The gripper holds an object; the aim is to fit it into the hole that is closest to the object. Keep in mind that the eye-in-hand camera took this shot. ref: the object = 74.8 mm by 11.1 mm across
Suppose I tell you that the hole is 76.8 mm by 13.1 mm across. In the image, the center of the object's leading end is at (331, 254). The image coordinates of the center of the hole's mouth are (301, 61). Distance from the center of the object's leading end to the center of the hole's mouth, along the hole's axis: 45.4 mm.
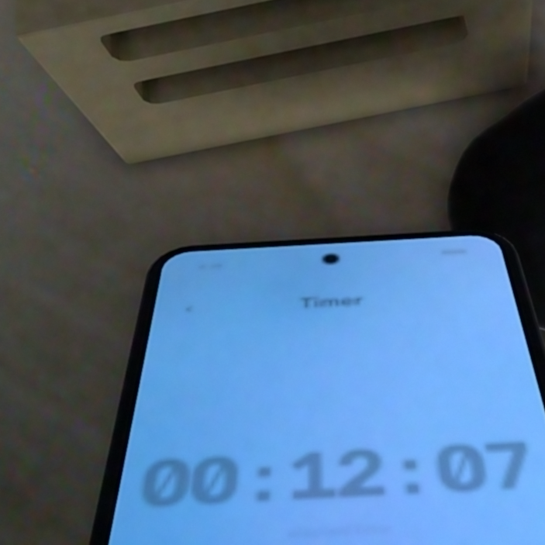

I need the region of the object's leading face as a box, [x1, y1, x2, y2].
[170, 224, 491, 282]
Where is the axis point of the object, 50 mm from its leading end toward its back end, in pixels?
(337, 438)
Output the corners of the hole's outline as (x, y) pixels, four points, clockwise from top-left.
(130, 83), (467, 13), (468, 41), (147, 106)
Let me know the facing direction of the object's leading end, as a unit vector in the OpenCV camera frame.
[0.00, -0.44, 0.90]
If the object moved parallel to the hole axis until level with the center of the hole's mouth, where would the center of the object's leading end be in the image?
(300, 62)
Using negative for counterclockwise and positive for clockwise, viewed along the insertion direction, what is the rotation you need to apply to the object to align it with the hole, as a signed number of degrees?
-8°
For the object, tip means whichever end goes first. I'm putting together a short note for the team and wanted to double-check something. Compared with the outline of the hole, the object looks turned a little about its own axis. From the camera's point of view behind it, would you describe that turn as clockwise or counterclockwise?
Clockwise
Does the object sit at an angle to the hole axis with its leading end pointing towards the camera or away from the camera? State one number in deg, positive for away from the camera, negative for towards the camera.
36
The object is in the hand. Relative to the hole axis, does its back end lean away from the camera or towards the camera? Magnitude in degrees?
Towards, 36°
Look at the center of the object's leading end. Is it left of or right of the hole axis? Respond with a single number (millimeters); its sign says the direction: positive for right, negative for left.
0
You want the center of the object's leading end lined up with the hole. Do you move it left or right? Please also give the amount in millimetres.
0 mm
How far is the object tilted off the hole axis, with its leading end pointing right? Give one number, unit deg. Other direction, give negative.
4
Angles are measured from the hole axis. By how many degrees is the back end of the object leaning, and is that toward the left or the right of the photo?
4°, toward the left.
